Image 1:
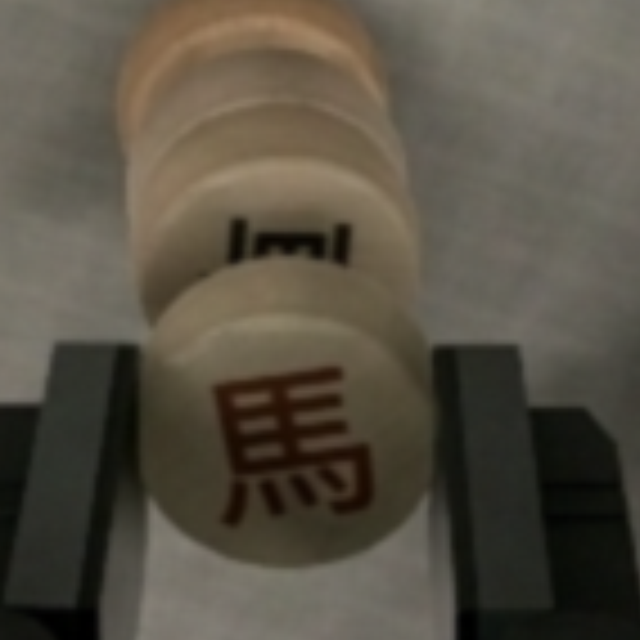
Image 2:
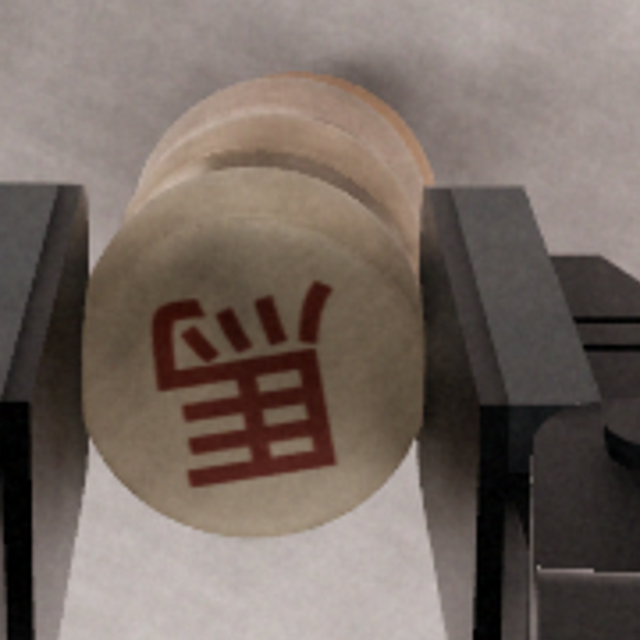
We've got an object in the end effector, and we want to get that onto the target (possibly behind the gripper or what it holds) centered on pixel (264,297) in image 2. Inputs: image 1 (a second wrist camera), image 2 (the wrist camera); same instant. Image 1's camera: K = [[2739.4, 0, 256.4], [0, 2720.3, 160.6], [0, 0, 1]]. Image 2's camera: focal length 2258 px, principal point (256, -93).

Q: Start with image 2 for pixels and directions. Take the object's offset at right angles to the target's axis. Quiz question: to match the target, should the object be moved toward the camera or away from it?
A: Away from it
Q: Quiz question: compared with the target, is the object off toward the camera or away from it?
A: Toward it
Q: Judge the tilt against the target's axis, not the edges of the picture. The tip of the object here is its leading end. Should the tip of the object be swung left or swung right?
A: It should be swung right.
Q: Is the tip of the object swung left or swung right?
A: It's swung left.
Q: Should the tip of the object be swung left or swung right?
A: It should be swung right.
